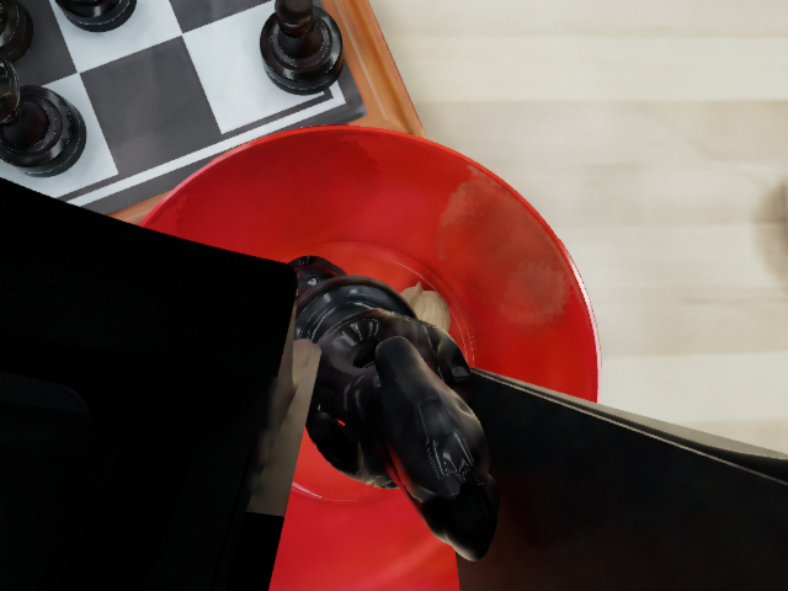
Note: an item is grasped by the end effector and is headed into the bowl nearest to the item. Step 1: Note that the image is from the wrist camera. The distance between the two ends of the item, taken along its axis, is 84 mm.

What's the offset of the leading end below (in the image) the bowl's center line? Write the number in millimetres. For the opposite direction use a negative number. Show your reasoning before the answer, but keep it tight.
Leading end at (351, 345), bowl at (348, 375)
Gap along the axis ≈ 31.3 mm
Pushed straight in, it lands at (351, 347)
Its miss has a component of 28.5 px up in the image
Scale that way ≈ 3.79 px/mm
Offset = 28.5 / 3.79 = 7.5 mm
Final answer: -7.5
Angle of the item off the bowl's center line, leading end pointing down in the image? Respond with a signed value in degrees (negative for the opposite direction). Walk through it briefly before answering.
Leading end at (351, 345)
50 mm back along its center line: (389, 399)
If it were straight, that would be at (351, 342)
The difference has a component of 57.7 px down in the image
At about 6.96 px/mm, that's 57.7 / 6.96 = 8.3 mm
Its rear end leans asin(8.3 / 50) = 10° that way, so its leading end points up in the image
Final answer: -10
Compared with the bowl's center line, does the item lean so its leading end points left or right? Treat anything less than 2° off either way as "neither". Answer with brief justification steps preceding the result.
Leading end at (351, 345)
50 mm back along its center line: (389, 399)
If it were straight, that would be at (351, 342)
The difference has a component of 39.1 px right
At about 6.92 px/mm, that's 39.1 / 6.92 = 5.7 mm
Its rear end leans asin(5.7 / 50) = 7° that way, so its leading end points left
Final answer: left
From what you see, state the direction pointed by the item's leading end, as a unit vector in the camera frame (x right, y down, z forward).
[-0.17, -0.08, 0.98]
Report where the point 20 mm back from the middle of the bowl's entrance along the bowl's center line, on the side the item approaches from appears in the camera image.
(347, 378)
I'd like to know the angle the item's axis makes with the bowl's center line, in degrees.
12
